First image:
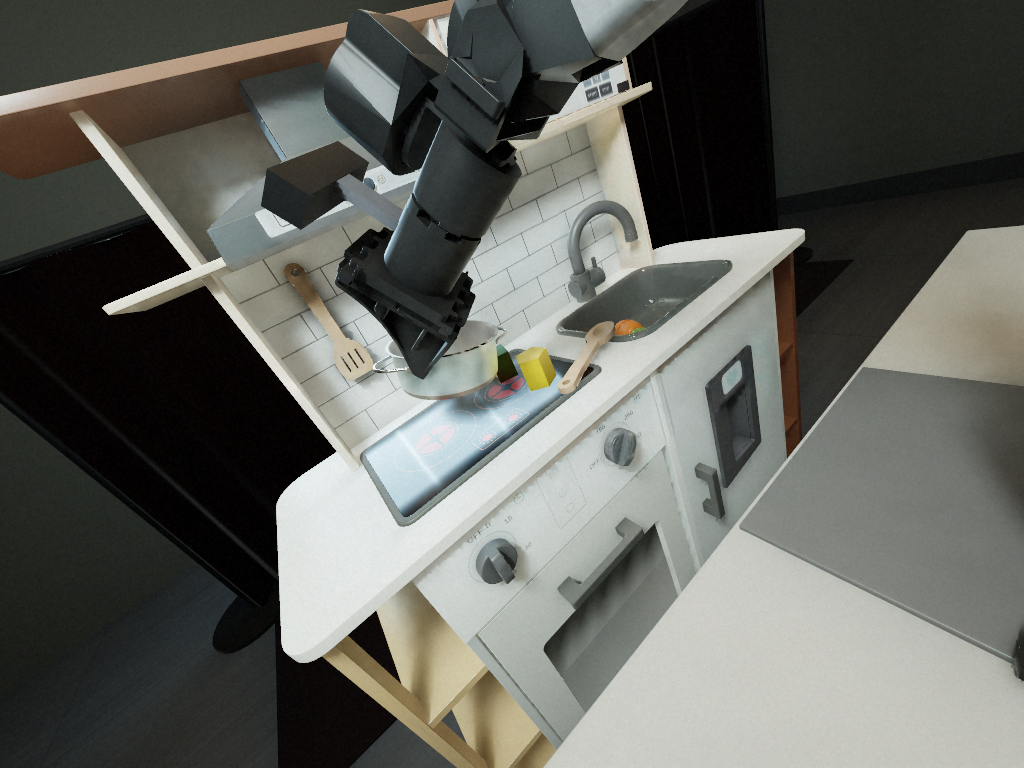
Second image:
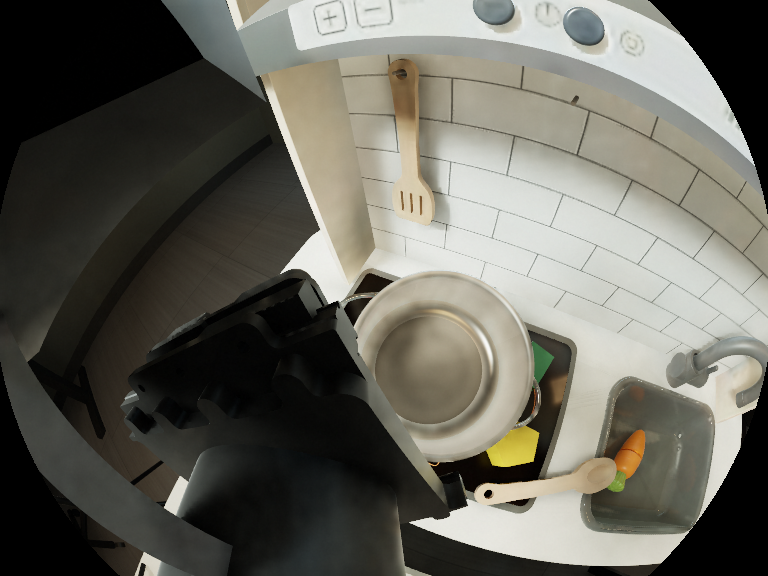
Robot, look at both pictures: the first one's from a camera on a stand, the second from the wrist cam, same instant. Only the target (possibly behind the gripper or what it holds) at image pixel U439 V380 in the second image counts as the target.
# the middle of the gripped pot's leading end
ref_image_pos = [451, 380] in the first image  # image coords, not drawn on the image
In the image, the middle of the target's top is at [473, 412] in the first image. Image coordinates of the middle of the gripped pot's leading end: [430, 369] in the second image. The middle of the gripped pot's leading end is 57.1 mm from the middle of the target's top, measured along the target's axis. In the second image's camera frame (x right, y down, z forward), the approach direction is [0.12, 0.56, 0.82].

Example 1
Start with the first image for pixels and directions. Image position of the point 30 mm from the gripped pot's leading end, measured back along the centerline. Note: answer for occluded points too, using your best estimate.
[446, 356]
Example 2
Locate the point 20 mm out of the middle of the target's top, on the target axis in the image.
[466, 400]
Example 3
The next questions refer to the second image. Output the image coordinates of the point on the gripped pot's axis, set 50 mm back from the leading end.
[447, 362]
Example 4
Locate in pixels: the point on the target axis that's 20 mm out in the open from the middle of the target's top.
[440, 374]
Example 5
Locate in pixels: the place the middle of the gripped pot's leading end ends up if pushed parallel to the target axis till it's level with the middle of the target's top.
[428, 386]
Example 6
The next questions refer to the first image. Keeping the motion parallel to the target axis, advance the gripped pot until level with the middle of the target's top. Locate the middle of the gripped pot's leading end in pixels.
[472, 418]
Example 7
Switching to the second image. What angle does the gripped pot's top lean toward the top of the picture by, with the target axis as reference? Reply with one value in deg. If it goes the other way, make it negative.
-13
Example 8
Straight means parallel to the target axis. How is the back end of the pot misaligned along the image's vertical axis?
Tilted down
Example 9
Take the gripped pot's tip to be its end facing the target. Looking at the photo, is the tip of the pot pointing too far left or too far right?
It's pointing too far left.
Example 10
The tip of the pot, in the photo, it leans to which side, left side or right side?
left
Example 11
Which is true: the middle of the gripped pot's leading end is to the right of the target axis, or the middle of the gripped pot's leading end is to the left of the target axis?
left
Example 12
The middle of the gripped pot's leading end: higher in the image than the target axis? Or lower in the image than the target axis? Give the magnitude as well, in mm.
lower, 5.1 mm
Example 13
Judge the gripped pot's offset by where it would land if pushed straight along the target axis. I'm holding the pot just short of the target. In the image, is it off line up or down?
down
